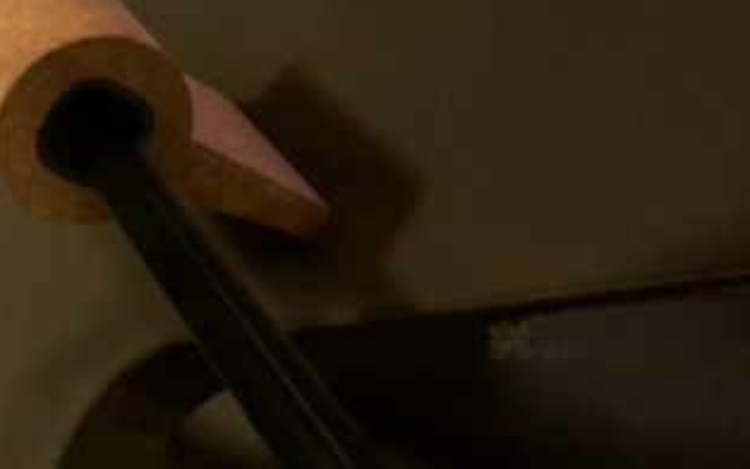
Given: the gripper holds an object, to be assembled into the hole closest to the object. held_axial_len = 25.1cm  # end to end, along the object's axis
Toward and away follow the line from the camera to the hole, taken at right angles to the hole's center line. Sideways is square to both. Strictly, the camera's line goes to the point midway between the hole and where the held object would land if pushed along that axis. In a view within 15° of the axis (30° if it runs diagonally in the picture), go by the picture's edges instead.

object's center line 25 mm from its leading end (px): [187, 265]
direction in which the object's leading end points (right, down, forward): [-0.36, -0.51, 0.78]
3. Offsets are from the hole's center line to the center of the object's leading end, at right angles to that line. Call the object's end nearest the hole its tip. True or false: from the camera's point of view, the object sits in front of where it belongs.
False
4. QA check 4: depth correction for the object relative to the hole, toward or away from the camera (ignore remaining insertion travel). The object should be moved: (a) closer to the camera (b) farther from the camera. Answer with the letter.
a
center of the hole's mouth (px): [95, 134]
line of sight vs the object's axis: 35°
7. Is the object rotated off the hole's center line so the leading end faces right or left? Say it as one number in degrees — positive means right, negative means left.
-2
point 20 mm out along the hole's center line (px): [142, 206]
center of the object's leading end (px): [114, 165]
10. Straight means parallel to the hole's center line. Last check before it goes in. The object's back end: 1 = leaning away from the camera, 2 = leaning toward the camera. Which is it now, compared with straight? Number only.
1
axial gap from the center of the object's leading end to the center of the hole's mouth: 3 mm
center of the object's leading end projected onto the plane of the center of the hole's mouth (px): [107, 153]
